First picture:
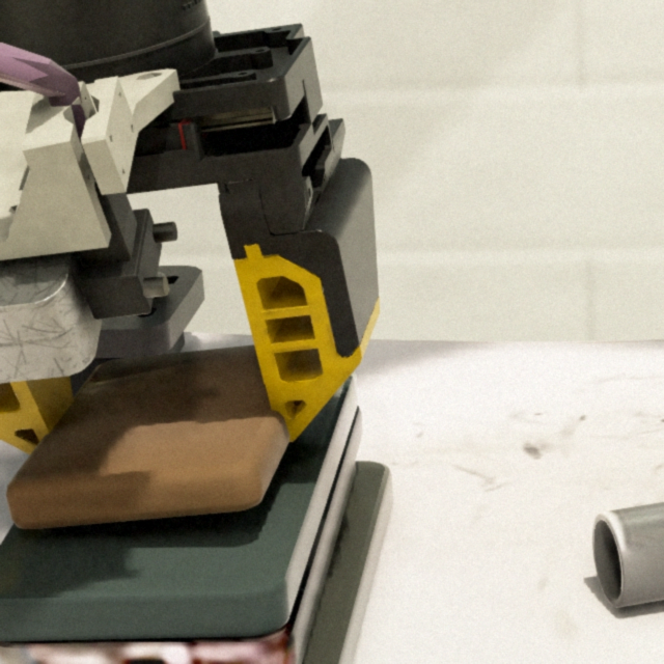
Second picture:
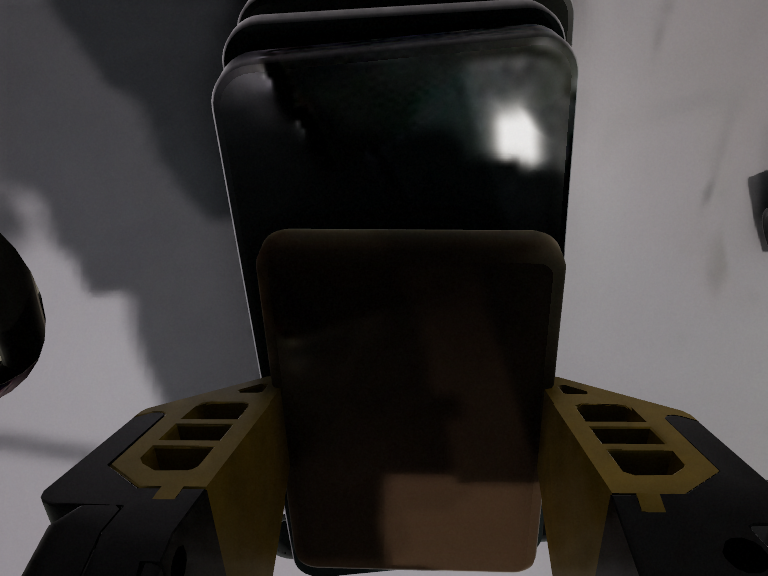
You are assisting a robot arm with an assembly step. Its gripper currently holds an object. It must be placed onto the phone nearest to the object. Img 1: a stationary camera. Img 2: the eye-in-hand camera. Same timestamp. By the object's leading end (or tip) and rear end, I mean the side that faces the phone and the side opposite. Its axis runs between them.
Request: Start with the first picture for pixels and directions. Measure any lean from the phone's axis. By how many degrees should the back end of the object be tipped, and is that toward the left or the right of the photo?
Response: 5°, toward the right.
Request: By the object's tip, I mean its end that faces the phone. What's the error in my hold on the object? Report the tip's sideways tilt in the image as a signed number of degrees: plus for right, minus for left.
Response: 5°
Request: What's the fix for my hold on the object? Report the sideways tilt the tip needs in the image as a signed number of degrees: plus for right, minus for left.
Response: -5°
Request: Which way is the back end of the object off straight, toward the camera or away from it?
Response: Away from the camera, by 2°.
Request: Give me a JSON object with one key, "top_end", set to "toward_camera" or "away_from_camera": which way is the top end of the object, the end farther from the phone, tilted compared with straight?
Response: {"top_end": "away_from_camera"}
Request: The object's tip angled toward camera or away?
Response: toward
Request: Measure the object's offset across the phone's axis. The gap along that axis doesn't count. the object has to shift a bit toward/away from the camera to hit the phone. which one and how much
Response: away, 6 mm
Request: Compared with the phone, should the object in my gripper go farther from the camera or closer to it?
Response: It should go farther from the camera.
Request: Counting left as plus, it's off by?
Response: 1 mm
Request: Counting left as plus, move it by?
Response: -1 mm
